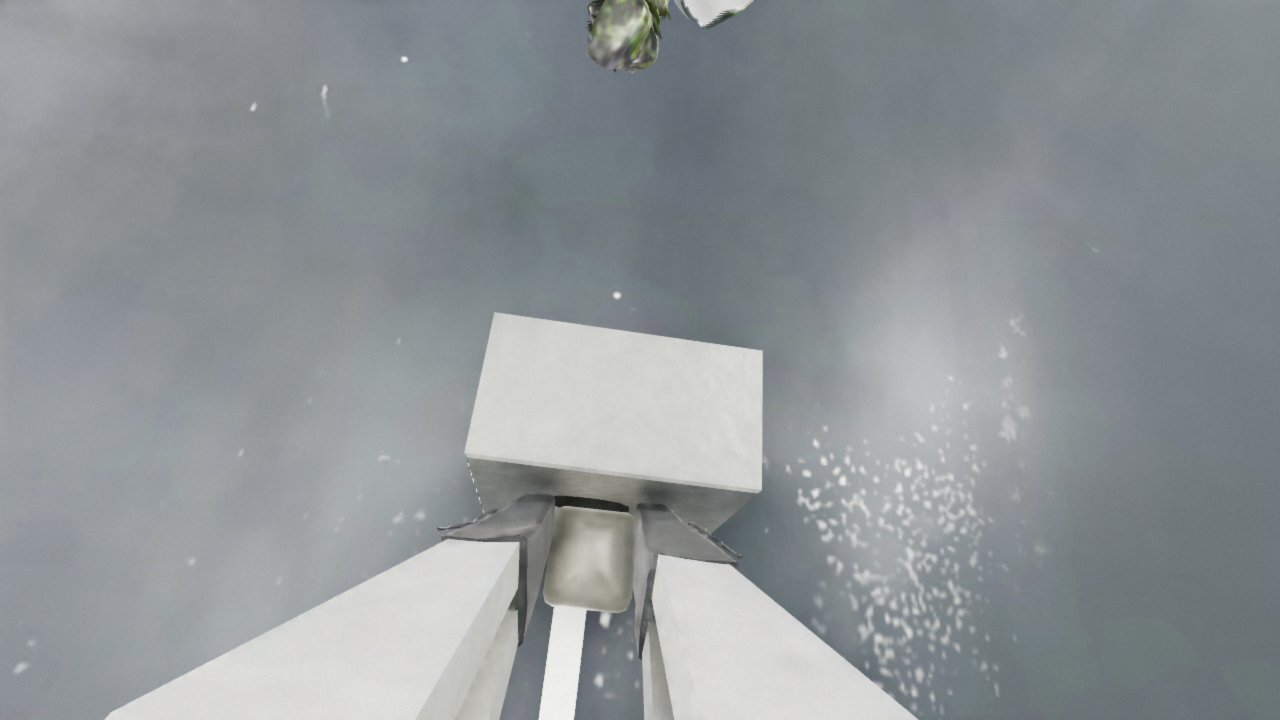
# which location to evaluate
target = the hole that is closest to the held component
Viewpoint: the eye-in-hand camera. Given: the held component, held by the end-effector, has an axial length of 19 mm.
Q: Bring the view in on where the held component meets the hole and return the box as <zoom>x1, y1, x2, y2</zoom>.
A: <zoom>500, 470, 670, 640</zoom>
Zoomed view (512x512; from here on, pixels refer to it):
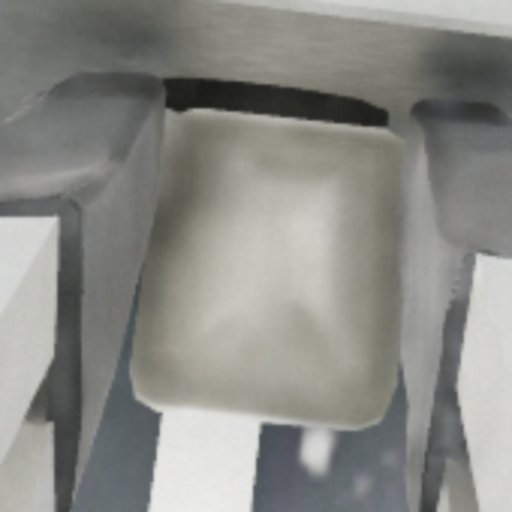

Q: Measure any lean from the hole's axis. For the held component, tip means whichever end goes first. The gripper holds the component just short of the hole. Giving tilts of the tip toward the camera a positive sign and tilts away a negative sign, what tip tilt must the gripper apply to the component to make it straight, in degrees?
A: +6°

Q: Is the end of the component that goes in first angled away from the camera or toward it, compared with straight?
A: away

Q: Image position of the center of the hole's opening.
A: [263, 106]

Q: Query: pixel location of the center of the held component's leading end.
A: [288, 127]

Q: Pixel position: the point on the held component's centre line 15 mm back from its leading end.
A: [265, 348]

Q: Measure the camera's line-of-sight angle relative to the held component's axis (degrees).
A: 71°

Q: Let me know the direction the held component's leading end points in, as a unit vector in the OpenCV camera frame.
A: [0.06, -0.84, 0.54]

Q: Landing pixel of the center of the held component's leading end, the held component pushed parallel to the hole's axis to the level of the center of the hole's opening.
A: [290, 108]

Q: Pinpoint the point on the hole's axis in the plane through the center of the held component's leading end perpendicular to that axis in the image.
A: [261, 125]

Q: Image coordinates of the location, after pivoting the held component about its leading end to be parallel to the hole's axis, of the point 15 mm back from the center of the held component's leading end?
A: [262, 352]
